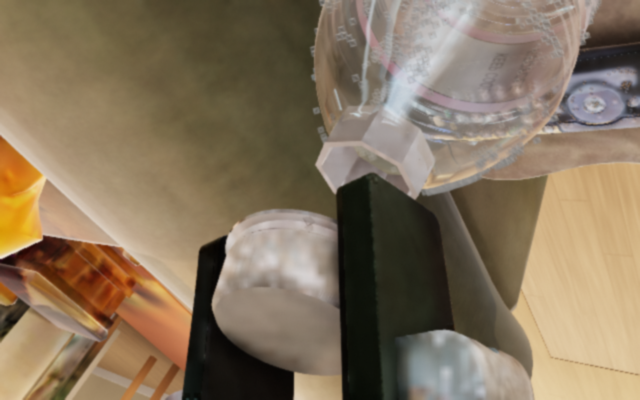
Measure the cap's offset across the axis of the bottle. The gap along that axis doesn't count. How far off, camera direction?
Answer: 13.1 mm too close to the camera.
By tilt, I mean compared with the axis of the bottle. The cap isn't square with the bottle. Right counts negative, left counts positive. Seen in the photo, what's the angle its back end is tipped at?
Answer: -10°
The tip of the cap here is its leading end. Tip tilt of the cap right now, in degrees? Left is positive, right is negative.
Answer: +10°
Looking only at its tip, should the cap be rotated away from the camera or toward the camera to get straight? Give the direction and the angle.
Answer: Toward the camera, 11°
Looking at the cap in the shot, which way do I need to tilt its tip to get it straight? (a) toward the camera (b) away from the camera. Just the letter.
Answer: a
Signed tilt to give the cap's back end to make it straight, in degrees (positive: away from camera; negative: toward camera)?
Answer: +11°
